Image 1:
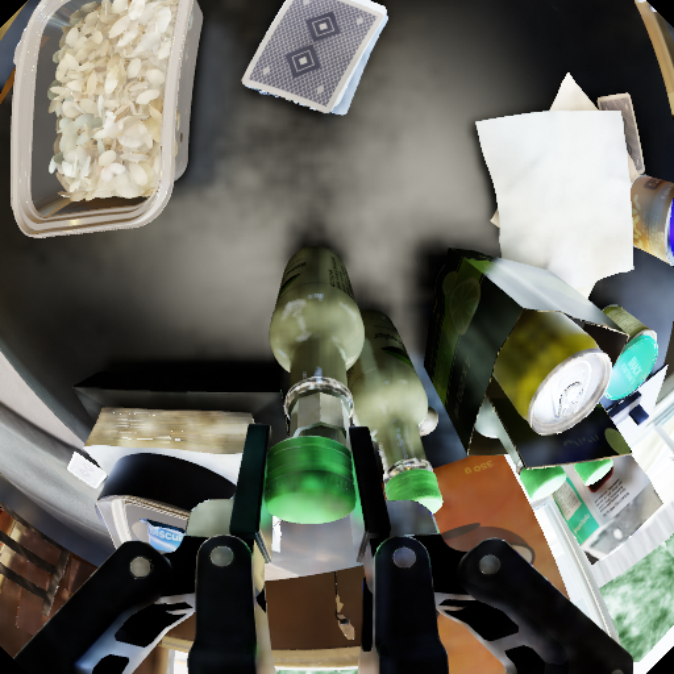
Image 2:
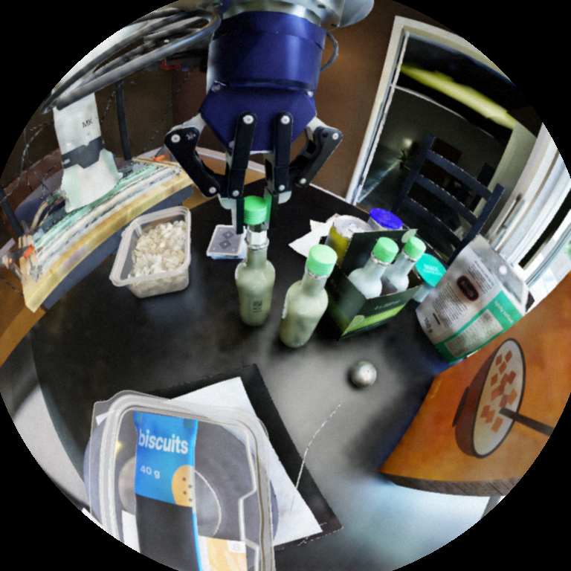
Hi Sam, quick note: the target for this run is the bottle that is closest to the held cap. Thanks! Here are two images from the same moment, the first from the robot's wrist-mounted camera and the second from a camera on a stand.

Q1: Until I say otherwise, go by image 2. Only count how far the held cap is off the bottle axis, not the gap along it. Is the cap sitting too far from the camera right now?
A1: Yes
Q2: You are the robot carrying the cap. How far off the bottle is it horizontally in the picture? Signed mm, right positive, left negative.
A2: -5.0 mm
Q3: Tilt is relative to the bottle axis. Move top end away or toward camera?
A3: away
